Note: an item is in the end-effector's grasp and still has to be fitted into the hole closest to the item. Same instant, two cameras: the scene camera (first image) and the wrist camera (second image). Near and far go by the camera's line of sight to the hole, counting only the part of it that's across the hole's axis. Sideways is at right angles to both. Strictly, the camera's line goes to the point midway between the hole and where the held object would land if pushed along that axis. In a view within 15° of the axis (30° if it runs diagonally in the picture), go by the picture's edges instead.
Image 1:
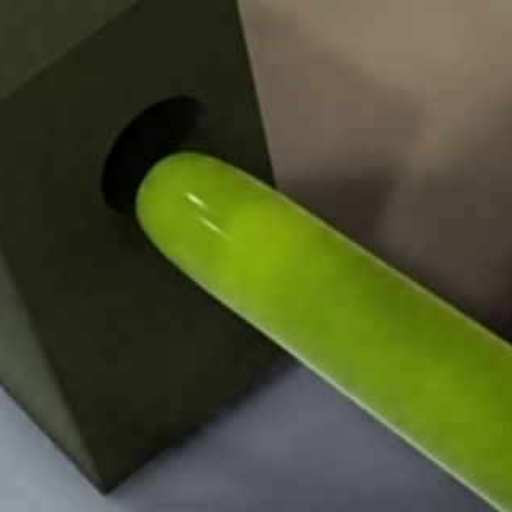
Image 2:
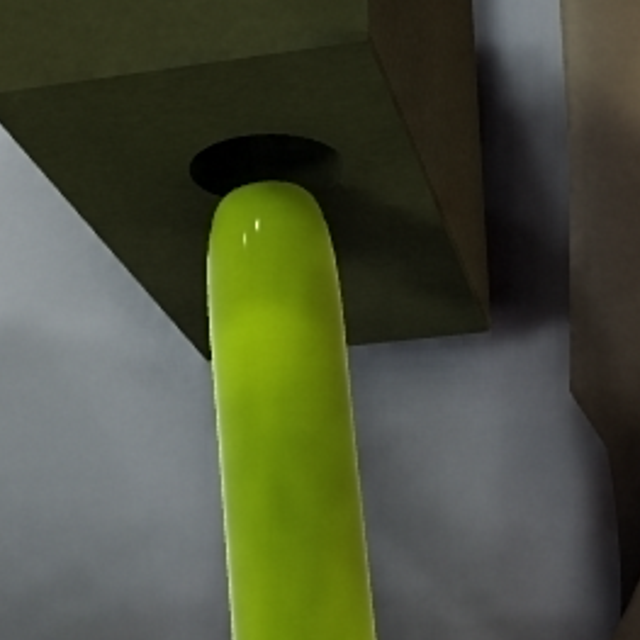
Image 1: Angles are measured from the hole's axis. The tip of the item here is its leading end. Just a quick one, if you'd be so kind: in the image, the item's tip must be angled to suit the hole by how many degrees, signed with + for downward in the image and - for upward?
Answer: -3°
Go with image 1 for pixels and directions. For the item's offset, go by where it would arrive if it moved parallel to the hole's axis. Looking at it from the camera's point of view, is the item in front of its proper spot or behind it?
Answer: behind
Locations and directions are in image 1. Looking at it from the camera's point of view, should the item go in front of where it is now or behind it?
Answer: front
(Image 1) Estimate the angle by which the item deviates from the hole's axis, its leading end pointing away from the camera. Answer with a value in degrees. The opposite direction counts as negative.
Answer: -2
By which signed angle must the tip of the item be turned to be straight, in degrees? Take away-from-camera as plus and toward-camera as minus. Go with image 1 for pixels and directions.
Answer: +2°
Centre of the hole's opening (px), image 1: (156, 156)
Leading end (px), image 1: (162, 185)
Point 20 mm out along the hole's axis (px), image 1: (291, 263)
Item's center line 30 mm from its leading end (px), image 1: (390, 344)
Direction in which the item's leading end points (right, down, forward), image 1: [-0.56, -0.50, 0.66]
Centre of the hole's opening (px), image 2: (267, 169)
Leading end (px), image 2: (265, 197)
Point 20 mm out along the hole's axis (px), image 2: (272, 383)
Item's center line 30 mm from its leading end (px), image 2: (295, 518)
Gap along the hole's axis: 1.3 mm
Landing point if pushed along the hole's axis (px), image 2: (265, 183)
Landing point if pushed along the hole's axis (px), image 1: (154, 179)
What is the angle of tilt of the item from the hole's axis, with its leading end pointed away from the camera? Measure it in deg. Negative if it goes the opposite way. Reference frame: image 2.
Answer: +1
